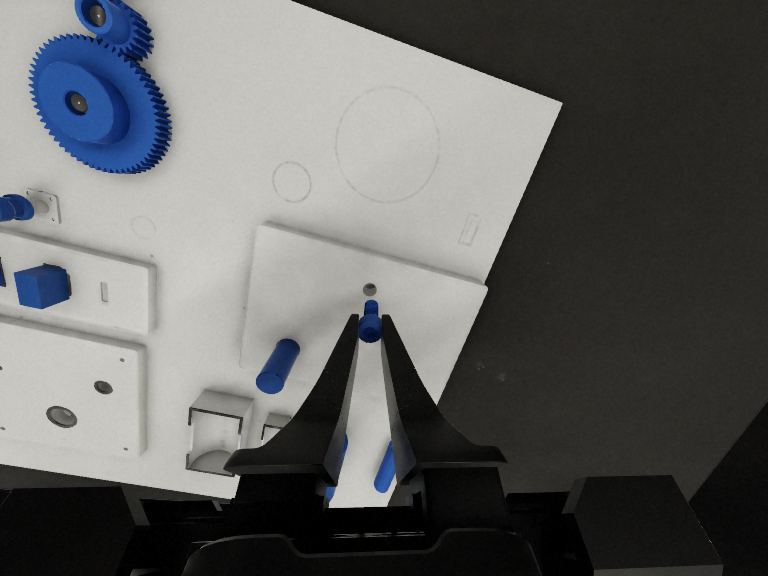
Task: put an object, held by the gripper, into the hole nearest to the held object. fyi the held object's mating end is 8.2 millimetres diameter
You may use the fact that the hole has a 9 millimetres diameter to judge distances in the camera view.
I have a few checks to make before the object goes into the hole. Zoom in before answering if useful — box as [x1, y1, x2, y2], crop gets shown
[310, 260, 410, 360]
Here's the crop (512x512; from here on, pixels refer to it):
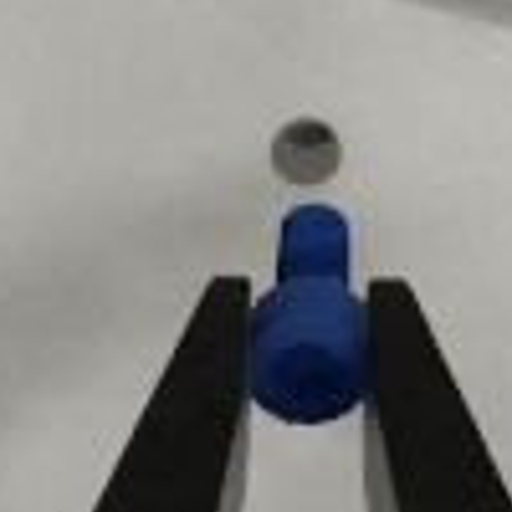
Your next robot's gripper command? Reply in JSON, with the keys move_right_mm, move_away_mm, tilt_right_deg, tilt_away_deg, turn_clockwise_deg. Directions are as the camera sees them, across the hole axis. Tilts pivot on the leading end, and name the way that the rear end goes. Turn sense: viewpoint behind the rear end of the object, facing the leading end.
{"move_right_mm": -1.5, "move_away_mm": -2.6, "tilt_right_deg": 0, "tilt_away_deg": -5, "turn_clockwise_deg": 0}
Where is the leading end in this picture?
(314, 230)
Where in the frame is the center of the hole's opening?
(306, 153)
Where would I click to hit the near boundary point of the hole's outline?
(307, 119)
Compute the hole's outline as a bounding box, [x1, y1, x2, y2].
[270, 120, 341, 185]
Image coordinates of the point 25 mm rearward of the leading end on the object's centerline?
(307, 352)
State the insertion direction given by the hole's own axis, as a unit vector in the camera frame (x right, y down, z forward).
[-0.03, -0.35, 0.94]
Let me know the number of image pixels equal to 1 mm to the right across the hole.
7.9
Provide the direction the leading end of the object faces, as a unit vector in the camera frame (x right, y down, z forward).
[-0.01, -0.43, 0.90]
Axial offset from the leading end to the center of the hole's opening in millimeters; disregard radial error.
18.1 mm
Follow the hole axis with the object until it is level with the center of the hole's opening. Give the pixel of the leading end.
(317, 173)
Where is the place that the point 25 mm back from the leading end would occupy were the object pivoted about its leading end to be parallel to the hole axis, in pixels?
(311, 333)
